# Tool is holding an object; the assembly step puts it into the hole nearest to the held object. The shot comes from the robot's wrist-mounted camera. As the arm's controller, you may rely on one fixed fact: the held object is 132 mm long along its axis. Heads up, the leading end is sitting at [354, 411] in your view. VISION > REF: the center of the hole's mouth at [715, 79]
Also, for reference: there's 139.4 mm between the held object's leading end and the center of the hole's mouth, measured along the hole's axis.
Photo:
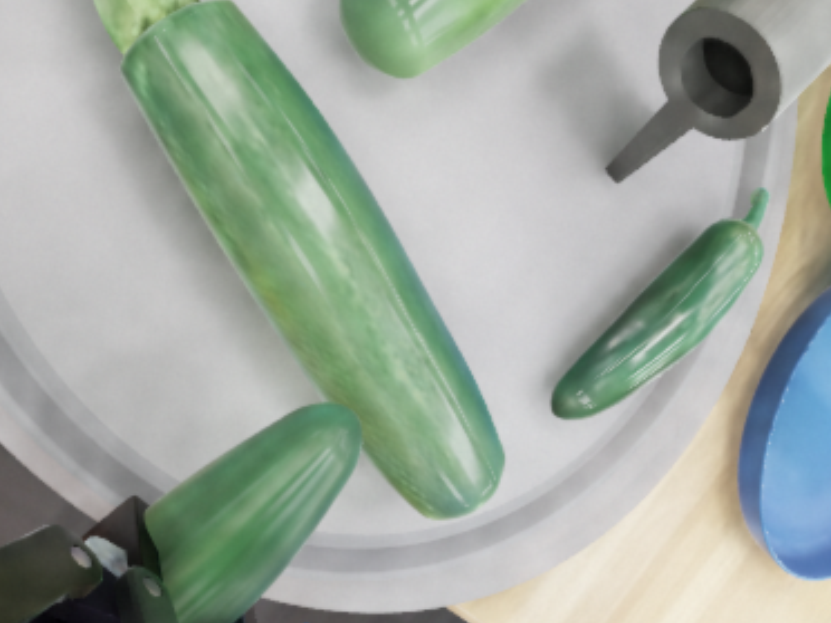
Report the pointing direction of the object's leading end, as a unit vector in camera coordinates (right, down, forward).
[0.72, -0.69, 0.06]
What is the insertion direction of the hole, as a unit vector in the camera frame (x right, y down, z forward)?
[0.70, -0.70, 0.15]
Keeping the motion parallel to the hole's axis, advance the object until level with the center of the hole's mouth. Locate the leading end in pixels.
[688, 89]
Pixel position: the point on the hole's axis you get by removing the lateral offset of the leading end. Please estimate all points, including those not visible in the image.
[366, 418]
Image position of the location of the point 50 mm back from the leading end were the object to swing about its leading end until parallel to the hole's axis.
[215, 546]
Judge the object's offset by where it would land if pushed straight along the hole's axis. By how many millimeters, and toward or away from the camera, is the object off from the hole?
9.9 mm away from the camera.
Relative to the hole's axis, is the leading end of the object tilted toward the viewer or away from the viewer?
toward
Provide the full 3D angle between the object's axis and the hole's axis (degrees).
5°
